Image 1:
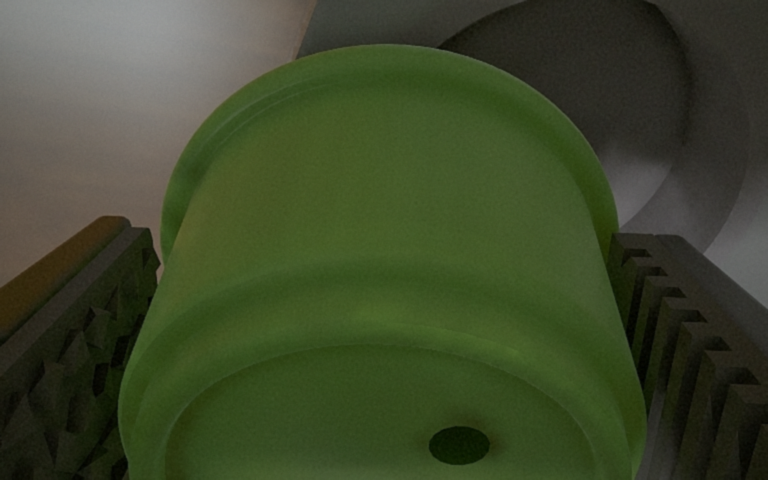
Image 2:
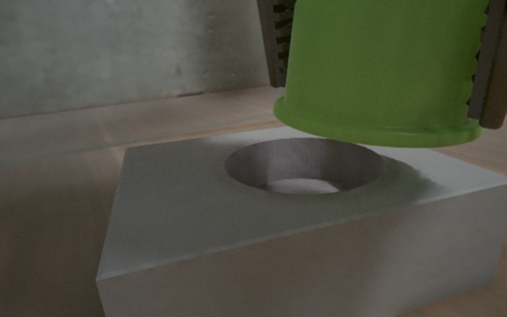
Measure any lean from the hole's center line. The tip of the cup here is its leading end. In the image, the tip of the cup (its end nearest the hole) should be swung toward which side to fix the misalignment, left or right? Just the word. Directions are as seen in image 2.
right
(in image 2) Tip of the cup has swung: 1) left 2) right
1
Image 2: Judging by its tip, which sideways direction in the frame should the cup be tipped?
Right
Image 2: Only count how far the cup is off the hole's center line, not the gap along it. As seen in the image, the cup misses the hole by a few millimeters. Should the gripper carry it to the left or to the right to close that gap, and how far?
To the left, 19 mm
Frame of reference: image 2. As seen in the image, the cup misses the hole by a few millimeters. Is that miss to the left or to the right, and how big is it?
To the right, 19 mm
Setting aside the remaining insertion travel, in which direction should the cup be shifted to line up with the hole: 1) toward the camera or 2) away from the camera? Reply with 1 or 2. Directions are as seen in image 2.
2
